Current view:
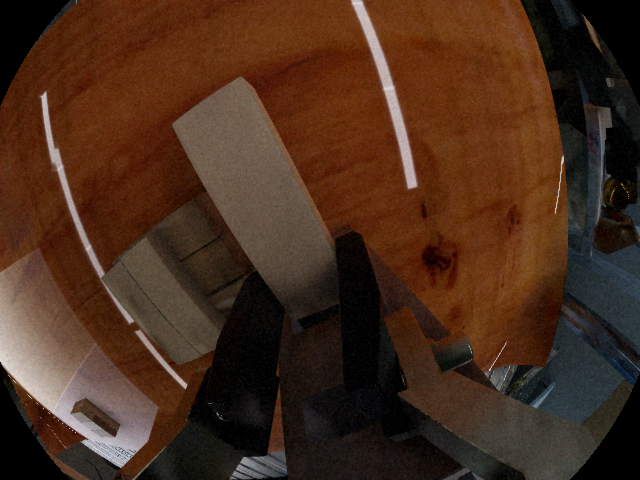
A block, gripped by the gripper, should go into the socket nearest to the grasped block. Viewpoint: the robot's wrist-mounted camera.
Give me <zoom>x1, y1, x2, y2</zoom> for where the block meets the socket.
<zoom>140, 70, 480, 410</zoom>
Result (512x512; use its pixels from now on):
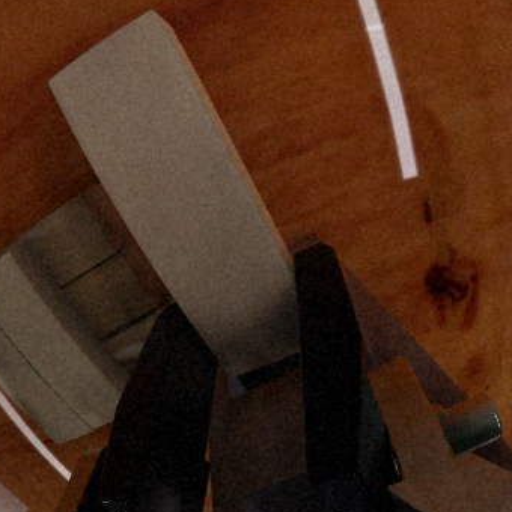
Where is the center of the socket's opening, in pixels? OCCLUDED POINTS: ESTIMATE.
[269, 360]
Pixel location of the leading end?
[275, 342]
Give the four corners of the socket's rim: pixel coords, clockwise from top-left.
[226, 362], [304, 325], [320, 357], [230, 399]
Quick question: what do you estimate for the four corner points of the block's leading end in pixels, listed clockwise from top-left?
[233, 342], [316, 307], [326, 342], [231, 379]
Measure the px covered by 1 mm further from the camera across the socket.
2.2
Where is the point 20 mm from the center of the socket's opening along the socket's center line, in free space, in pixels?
[234, 304]
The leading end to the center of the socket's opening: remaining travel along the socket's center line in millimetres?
8.3 mm
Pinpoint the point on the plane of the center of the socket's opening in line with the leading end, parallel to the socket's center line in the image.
[289, 365]
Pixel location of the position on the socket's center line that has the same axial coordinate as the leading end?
[255, 338]
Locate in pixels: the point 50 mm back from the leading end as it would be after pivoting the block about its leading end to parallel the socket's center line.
[169, 153]
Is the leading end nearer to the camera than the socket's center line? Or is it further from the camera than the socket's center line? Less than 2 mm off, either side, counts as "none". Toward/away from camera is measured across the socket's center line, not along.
nearer
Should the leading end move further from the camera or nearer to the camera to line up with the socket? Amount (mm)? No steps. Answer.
further, 6.1 mm
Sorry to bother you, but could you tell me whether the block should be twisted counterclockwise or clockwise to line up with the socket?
Counterclockwise
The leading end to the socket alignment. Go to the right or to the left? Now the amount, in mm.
left, 3.7 mm
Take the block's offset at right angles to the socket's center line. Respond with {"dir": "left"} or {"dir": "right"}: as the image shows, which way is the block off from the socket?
{"dir": "right"}
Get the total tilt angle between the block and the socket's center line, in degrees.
1 degree
